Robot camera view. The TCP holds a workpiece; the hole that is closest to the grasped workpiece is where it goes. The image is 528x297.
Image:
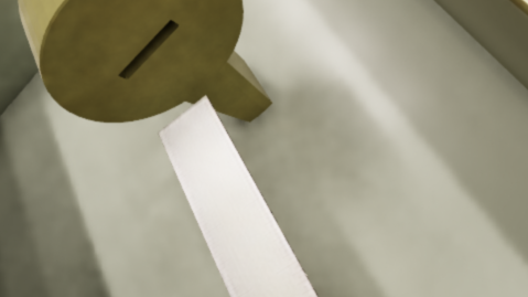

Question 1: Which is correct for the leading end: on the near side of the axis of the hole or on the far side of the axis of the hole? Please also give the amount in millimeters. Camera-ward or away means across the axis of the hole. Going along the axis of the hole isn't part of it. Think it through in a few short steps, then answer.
Leading end at [182, 114], hole at [148, 50]
Gap along the axis ≈ 13.9 mm
Pushed straight in, it lands at [169, 90]
Its miss has a component of 44.3 px to the far side
Scale that way ≈ 1.68 px/mm
Offset = 44.3 / 1.68 = 26.4 mm
So: 26.4 mm to the far side

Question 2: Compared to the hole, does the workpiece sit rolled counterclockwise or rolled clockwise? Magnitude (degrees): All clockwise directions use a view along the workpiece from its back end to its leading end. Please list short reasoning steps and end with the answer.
Across its leading end, its midline runs from [158, 132] to [206, 95]
Matched to the hole, that would run from [161, 134] to [204, 93]
So it's rolled about 8° clockwise
So: 8° clockwise

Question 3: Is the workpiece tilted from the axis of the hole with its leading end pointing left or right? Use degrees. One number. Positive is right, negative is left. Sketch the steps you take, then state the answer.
Leading end at [182, 114]
50 mm back along its center line: [231, 214]
If it were straight, that would be at [236, 216]
The difference has a component of 3.4 px left
At about 2.85 px/mm, that's 3.4 / 2.85 = 1.2 mm
Its back end leans asin(1.2 / 50) = 1° that way, so its leading end points right
So: +1

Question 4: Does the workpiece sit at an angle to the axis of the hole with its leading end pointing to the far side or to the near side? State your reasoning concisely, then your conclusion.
Leading end at [182, 114]
50 mm back along its center line: [231, 214]
If it were straight, that would be at [236, 216]
The difference has a component of 4.3 px to the near side
At about 1.07 px/mm, that's 4.3 / 1.07 = 4.0 mm
Its back end leans asin(4.0 / 50) = 5° that way, so its leading end points to the far side
So: far side

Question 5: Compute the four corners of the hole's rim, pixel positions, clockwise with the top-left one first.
[170, 19], [179, 25], [127, 79], [117, 75]

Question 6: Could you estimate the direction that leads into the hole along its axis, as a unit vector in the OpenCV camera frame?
[-0.39, -0.78, 0.49]
